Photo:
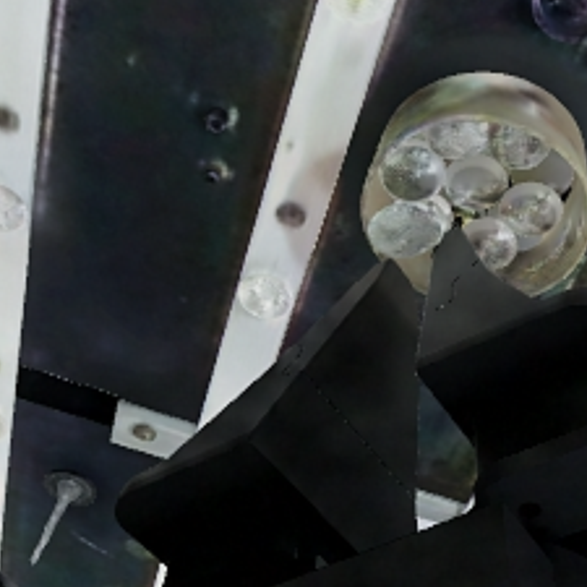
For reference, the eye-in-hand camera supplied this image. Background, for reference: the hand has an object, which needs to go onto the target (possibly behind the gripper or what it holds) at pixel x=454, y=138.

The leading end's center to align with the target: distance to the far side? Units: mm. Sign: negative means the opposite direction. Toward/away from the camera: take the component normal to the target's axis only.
-6.5
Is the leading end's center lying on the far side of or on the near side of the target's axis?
far side
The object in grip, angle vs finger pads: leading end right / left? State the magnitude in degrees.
Hard to tell from this view: probably between 25.0° left and 7.0° right. A closer look or another angle would help.
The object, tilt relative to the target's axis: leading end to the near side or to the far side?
near side
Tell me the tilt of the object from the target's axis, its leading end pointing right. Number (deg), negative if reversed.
-14.4
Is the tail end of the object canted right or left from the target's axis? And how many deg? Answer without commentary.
14.4° right
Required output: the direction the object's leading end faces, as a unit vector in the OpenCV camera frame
[-0.13, -0.72, 0.68]
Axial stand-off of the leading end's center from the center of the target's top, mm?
28.0 mm
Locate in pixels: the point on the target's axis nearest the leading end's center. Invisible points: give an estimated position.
(444, 208)
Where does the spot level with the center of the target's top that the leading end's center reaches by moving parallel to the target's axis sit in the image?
(418, 156)
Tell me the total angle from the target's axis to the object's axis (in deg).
17.2
